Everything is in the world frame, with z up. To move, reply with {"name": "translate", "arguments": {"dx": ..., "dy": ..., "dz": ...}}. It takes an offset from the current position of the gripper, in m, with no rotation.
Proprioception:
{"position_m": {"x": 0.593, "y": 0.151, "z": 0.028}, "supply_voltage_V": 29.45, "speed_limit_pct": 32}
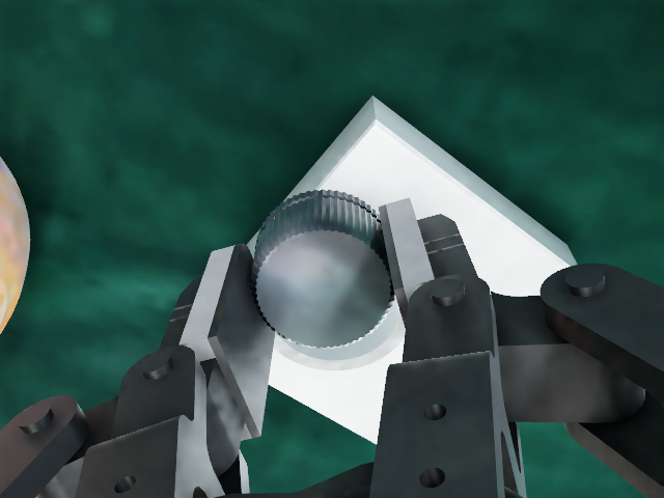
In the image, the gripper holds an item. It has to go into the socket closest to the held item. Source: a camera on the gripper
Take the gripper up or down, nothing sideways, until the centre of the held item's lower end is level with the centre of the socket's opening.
{"name": "translate", "arguments": {"dx": 0.000, "dy": 0.000, "dz": -0.004}}

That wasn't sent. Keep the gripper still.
{"name": "translate", "arguments": {"dx": 0.000, "dy": 0.000, "dz": 0.000}}
